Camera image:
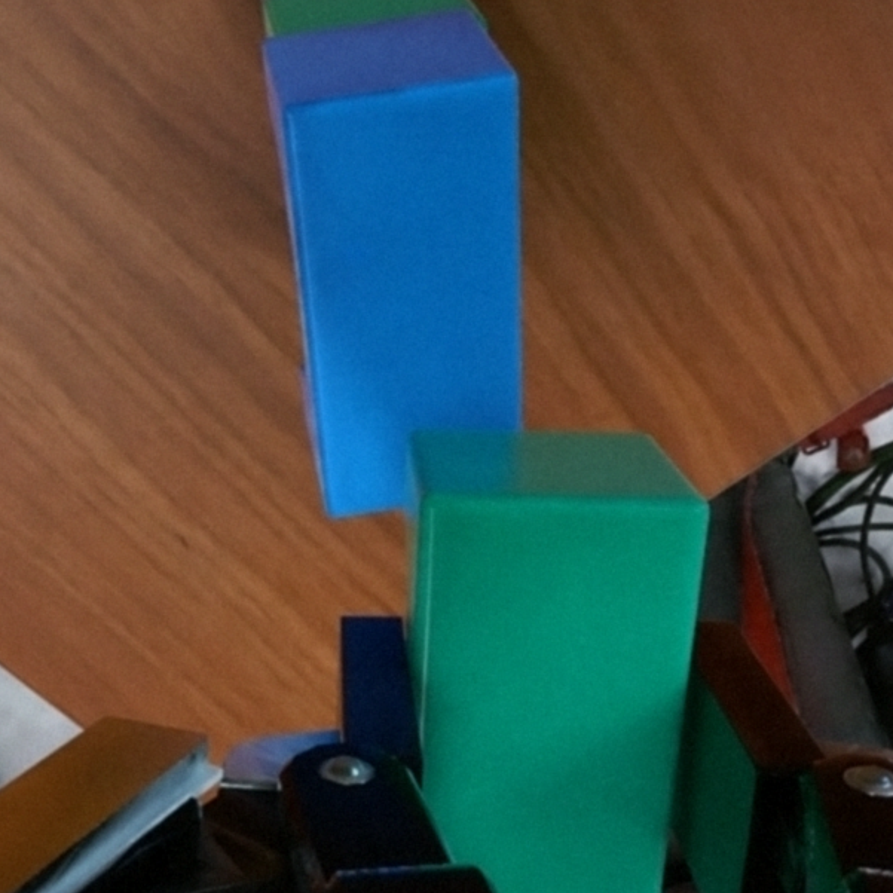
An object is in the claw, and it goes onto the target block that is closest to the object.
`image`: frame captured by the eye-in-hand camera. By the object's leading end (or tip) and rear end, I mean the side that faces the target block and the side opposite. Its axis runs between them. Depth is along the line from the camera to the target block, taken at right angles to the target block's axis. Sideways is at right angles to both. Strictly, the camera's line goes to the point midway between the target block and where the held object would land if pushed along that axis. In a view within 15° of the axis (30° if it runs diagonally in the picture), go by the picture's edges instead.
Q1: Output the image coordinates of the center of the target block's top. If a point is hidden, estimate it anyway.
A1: (414, 319)

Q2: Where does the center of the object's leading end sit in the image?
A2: (510, 661)

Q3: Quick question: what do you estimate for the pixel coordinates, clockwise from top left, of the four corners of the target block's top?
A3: (279, 106), (522, 70), (525, 493), (325, 522)

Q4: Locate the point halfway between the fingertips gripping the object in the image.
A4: (525, 693)

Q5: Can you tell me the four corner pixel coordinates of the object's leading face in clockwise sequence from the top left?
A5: (406, 425), (652, 430), (603, 872), (385, 865)

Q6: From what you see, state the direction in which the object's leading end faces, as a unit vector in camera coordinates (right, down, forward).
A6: [0.04, -0.36, 0.93]

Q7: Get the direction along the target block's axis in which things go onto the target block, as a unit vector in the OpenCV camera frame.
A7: [-0.08, -0.61, 0.79]

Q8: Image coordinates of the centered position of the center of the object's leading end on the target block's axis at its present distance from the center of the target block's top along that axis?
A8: (466, 461)

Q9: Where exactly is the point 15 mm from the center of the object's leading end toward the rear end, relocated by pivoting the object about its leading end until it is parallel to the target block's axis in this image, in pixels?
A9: (538, 742)

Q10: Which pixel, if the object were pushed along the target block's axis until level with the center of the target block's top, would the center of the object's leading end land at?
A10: (457, 504)

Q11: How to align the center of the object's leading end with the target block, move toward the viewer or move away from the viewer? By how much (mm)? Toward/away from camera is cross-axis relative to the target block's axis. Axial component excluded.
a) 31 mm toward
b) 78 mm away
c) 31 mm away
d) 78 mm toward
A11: a

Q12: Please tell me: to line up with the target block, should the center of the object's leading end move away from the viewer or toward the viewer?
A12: Toward

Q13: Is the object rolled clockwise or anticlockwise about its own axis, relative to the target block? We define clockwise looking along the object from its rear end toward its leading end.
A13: Clockwise

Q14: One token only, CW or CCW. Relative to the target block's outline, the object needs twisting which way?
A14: CCW

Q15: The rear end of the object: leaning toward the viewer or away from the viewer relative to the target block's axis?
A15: Toward
